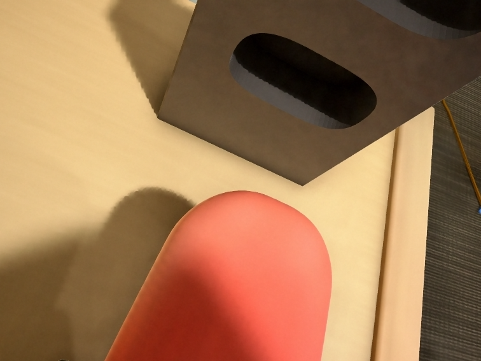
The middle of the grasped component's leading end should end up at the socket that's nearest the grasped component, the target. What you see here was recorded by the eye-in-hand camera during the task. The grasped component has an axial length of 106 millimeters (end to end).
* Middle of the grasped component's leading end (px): (268, 204)
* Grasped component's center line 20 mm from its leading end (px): (239, 294)
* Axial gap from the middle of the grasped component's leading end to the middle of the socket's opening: 35.8 mm
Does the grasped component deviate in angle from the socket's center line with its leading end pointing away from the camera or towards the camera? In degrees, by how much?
1° towards
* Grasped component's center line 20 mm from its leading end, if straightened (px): (241, 294)
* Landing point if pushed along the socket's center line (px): (306, 79)
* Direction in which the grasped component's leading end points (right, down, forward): [0.31, -0.86, 0.40]
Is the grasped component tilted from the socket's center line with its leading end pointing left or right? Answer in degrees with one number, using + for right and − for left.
1
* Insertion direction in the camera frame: [0.30, -0.86, 0.41]
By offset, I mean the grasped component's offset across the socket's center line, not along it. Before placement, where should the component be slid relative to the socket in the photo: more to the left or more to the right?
It should be slid more to the left.
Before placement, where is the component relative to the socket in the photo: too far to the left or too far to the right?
It's too far to the right.
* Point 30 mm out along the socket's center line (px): (270, 186)
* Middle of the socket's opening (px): (301, 86)
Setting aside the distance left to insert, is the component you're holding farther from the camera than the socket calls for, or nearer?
Nearer
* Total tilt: 1°
